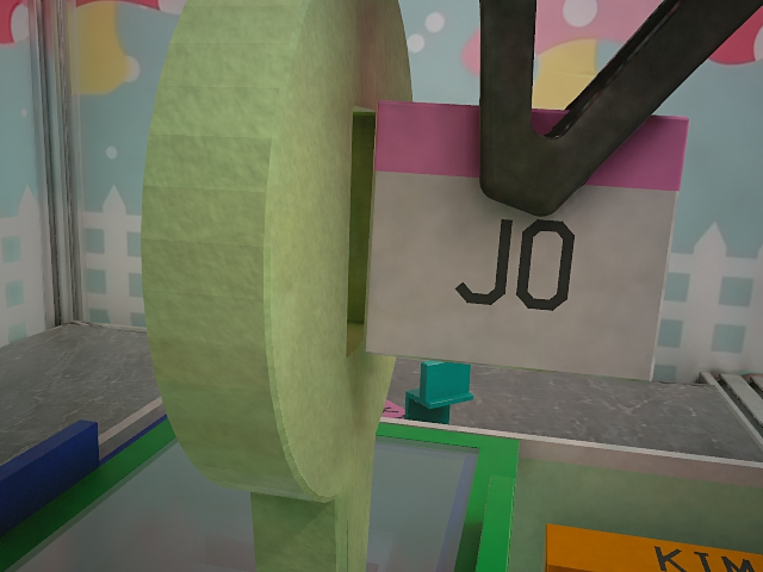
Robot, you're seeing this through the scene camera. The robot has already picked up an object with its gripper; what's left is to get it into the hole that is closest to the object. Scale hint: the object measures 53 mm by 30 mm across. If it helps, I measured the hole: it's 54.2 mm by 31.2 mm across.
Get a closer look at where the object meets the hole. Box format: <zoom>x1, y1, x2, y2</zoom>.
<zoom>290, 0, 740, 450</zoom>
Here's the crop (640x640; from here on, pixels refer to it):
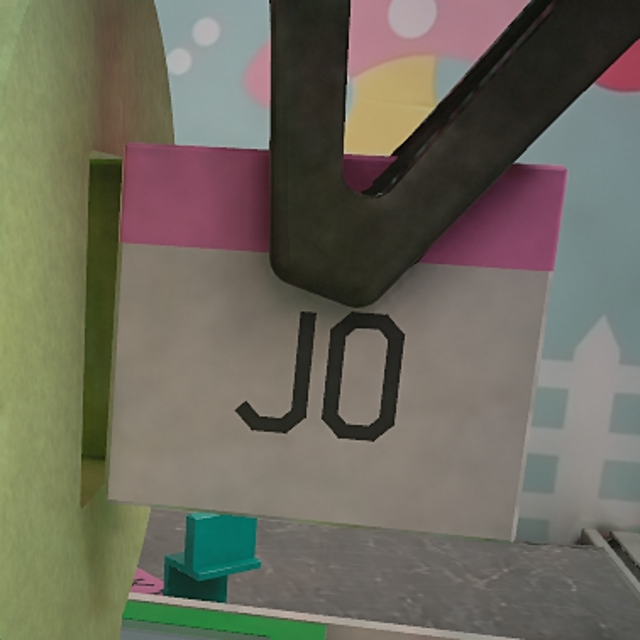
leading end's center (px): [127, 318]
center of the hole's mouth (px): [109, 325]
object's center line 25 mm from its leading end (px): [285, 330]
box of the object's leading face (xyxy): [102, 141, 150, 503]
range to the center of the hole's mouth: 16.5 cm
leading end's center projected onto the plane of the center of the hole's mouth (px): [105, 317]
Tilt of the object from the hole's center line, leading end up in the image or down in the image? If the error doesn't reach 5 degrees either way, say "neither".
neither
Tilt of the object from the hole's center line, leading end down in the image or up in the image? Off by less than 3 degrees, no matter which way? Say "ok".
ok
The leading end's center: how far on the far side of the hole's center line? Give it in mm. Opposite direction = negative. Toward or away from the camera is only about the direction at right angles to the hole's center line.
-3
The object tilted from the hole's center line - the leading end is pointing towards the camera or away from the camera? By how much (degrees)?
4 degrees towards
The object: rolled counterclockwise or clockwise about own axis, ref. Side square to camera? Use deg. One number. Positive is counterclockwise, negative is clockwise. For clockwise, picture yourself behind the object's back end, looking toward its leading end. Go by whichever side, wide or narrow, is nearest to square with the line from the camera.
7
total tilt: 5 degrees
